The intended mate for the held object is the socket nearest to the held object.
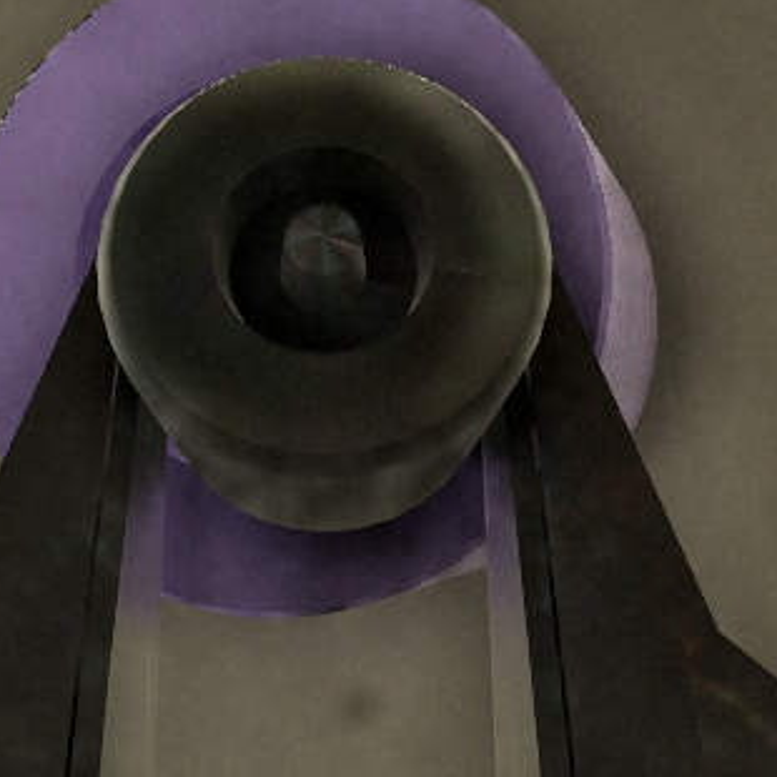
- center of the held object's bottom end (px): (324, 376)
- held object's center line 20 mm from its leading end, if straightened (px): (211, 355)
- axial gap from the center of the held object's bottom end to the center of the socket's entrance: 3 mm
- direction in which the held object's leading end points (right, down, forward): [0.06, 0.33, 0.94]

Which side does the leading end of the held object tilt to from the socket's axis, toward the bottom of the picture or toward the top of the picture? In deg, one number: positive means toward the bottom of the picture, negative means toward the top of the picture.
18

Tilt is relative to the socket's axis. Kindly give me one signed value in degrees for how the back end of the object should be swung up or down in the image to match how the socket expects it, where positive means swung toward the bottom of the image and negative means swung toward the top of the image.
+18°
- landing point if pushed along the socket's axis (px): (338, 379)

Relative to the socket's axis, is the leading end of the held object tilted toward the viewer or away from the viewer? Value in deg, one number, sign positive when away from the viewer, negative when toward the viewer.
9
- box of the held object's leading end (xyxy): [160, 224, 490, 538]

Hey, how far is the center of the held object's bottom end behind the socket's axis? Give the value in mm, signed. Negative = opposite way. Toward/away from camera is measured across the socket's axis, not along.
-6

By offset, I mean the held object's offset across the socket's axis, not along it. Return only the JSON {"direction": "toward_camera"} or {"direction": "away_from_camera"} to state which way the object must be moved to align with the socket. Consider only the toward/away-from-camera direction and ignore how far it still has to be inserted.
{"direction": "away_from_camera"}
